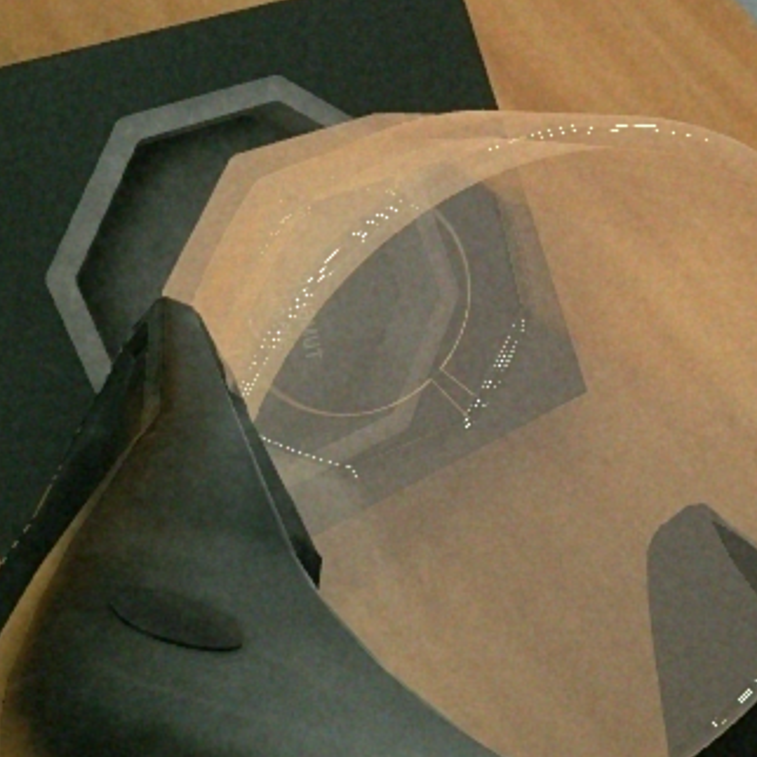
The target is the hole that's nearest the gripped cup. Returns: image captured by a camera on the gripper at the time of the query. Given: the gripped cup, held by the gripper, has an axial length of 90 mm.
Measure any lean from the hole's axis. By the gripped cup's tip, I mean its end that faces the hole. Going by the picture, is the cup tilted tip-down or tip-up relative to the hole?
tip-up
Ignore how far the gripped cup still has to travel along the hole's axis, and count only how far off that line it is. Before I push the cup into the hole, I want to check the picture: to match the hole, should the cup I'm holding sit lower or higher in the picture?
higher
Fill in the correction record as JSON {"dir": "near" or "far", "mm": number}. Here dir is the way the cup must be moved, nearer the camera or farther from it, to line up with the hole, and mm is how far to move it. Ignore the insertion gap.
{"dir": "near", "mm": 7.3}
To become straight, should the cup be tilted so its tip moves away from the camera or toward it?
It should be tilted so its tip moves toward the camera.
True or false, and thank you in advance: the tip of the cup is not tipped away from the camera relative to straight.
False
